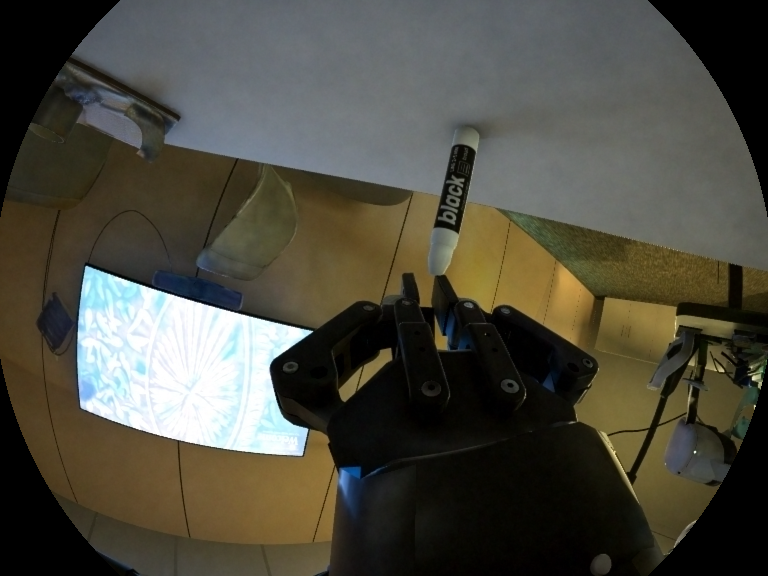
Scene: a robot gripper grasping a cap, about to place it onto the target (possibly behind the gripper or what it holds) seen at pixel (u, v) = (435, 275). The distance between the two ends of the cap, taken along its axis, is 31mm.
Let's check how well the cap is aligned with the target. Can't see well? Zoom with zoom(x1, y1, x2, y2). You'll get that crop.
zoom(380, 240, 480, 340)
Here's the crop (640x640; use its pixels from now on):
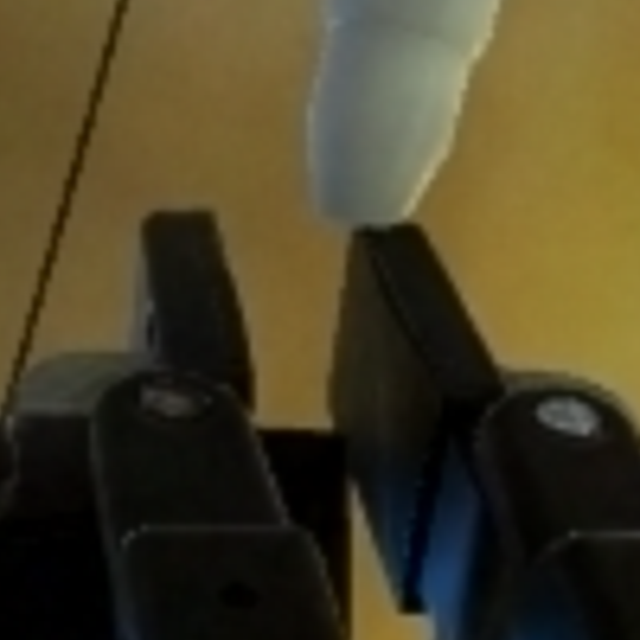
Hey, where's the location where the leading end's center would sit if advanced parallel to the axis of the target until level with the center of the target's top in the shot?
[326, 223]
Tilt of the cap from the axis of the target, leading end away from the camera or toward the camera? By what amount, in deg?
Toward, 2.0 deg
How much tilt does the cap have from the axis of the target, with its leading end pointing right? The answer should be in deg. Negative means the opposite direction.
-12.0
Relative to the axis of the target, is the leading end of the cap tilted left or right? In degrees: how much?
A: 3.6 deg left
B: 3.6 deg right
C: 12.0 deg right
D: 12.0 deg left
D
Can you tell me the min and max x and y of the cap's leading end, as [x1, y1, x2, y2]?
[191, 423, 350, 432]
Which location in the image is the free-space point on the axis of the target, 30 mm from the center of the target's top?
[271, 529]
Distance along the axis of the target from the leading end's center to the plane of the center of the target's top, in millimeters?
20.7 mm
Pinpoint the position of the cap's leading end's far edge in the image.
[271, 426]
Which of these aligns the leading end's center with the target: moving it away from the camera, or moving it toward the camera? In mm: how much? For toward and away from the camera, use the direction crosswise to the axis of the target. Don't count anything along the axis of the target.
Can't tell exactly from this view: somewhere between 11.0 mm toward and 8.0 mm away. I'd look again from closer, or from another side.
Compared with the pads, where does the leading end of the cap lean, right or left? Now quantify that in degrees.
Can't tell exactly from this view: somewhere between 7.0 deg left and 51.0 deg right. I'd look again from closer, or from another side.
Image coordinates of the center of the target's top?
[353, 228]
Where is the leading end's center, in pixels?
[270, 428]
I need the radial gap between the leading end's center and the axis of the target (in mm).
3.1 mm
